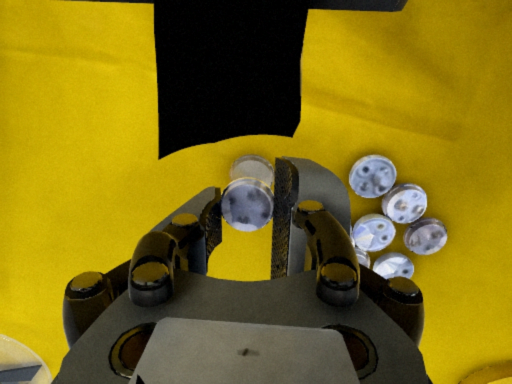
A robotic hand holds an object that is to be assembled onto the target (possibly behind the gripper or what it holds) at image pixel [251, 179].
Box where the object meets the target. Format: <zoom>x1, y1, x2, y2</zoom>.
<zoom>160, 70, 320, 230</zoom>
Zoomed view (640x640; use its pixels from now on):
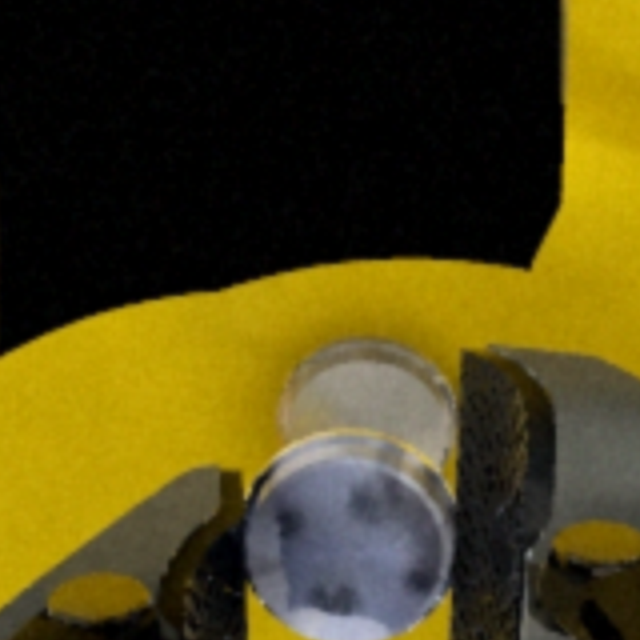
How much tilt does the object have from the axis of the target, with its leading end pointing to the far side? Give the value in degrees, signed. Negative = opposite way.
9
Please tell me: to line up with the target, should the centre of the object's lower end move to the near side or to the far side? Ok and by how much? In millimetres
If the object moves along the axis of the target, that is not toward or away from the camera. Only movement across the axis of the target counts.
Far side, 4.7 mm
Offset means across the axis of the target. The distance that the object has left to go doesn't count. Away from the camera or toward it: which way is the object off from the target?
toward
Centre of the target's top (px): [366, 436]
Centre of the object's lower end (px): [350, 533]
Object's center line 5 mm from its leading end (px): [349, 548]
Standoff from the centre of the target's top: 36.1 mm
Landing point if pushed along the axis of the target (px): [357, 406]
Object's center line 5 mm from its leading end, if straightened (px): [349, 555]
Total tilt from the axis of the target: 9°
